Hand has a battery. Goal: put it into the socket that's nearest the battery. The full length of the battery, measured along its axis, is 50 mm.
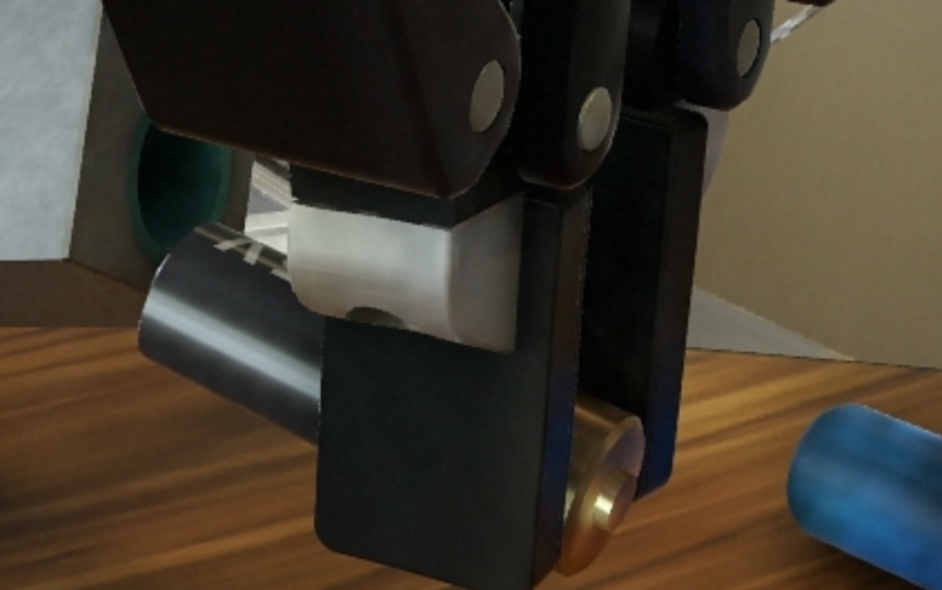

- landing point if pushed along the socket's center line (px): (133, 287)
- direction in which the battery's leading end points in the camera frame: [-0.83, -0.41, 0.39]

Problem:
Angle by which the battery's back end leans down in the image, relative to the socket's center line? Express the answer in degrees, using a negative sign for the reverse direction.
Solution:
23

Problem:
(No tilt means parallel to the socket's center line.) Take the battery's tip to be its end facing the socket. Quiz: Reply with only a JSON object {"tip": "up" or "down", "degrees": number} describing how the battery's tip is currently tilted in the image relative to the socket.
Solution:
{"tip": "up", "degrees": 23}

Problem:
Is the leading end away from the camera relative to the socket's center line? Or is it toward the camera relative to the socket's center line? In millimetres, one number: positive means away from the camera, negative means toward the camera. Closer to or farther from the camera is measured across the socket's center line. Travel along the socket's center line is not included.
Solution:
-8
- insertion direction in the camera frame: [-0.84, -0.02, 0.54]
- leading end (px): (177, 287)
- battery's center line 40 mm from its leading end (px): (532, 457)

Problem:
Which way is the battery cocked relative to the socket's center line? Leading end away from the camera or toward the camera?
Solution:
toward

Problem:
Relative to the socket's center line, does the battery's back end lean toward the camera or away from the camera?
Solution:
away
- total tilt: 24 degrees
